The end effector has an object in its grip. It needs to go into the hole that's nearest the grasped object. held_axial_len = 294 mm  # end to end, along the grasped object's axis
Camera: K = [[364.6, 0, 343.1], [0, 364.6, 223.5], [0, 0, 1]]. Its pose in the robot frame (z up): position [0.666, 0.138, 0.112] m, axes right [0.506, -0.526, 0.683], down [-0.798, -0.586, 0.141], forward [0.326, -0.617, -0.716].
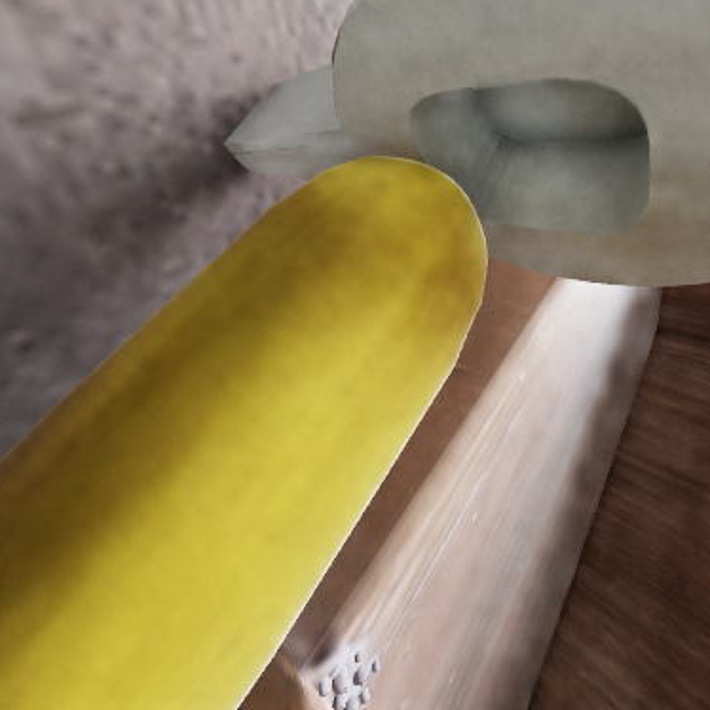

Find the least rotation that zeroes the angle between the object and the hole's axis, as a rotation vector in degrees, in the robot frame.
[0, 7, 7]
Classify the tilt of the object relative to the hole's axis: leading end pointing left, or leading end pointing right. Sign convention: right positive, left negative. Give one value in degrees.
9
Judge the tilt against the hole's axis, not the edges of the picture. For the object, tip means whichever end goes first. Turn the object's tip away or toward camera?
toward
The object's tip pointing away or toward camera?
away
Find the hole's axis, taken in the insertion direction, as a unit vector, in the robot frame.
[1.00, 0.00, 0.00]
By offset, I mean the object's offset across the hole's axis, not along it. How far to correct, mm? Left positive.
-10.3 mm
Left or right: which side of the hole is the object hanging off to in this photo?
left
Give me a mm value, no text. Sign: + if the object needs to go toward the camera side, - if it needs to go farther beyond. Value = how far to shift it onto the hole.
6.2
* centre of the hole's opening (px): (516, 169)
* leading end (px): (423, 205)
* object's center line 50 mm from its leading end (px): (195, 477)
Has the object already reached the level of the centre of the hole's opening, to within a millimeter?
no
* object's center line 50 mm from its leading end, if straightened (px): (247, 521)
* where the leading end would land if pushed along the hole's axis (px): (446, 164)
